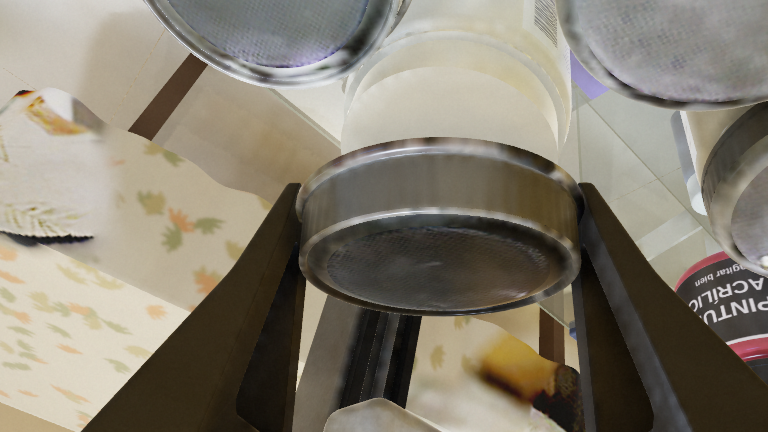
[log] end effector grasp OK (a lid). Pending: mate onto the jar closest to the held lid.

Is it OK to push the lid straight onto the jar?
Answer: Not yet. Tilt the lid's back end 9° left and 15° towards the camera, pivoting on its leading end. Move the lid 0.5 mm left and 0.9 mm away from the camera. Then slide it straight on.
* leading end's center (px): [436, 218]
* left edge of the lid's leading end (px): [297, 213]
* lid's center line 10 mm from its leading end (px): [436, 254]
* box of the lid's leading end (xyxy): [296, 136, 584, 271]
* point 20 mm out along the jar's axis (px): [435, 211]
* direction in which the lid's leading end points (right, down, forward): [0.04, -0.89, 0.46]
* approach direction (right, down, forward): [0.20, -0.72, 0.66]
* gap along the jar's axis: 23.1 mm
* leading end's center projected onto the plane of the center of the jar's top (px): [447, 159]
